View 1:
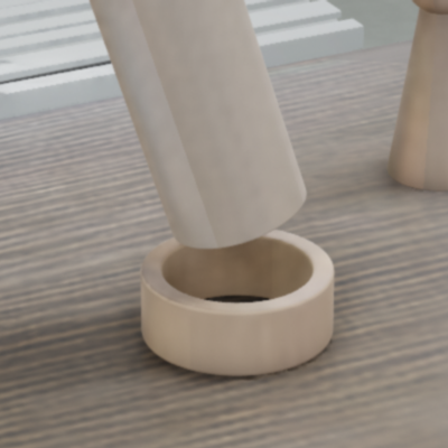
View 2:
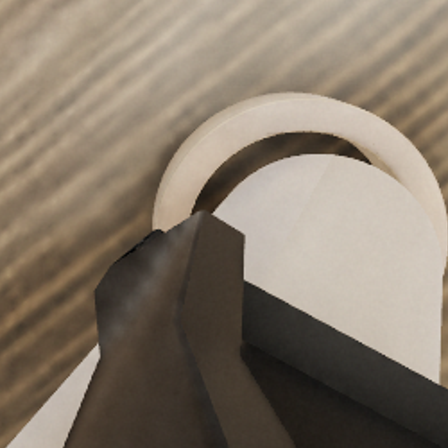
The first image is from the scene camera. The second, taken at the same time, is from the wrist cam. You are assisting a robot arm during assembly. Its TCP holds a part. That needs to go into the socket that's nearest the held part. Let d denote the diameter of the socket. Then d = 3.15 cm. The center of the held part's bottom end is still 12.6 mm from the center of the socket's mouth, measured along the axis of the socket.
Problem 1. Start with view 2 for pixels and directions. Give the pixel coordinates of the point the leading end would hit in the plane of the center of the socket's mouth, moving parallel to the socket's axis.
[304, 246]

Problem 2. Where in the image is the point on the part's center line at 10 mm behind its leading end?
[309, 292]

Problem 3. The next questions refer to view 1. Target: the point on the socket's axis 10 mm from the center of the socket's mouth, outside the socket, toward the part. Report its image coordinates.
[237, 223]

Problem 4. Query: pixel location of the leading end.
[239, 212]

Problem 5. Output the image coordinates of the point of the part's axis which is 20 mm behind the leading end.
[210, 128]

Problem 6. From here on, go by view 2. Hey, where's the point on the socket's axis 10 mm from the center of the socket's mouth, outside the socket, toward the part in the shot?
[312, 261]

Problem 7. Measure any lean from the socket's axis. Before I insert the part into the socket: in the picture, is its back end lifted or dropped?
Dropped

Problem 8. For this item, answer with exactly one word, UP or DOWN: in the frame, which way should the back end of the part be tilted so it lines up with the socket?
UP

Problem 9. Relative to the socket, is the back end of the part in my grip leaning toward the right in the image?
No

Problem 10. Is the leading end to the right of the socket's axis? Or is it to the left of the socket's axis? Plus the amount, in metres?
Right, 0.001 m

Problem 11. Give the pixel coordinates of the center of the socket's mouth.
[300, 245]

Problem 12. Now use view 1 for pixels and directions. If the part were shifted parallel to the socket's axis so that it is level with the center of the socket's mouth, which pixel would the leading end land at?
[239, 267]

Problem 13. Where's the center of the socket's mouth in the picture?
[237, 266]

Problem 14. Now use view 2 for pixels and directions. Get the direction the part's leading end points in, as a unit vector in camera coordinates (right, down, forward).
[0.33, -0.25, 0.91]

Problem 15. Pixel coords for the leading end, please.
[320, 267]

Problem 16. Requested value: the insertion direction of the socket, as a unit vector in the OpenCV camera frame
[0.05, -0.18, 0.98]

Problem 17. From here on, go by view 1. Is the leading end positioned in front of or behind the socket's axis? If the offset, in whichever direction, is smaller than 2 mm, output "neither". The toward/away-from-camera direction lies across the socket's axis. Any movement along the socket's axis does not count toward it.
neither
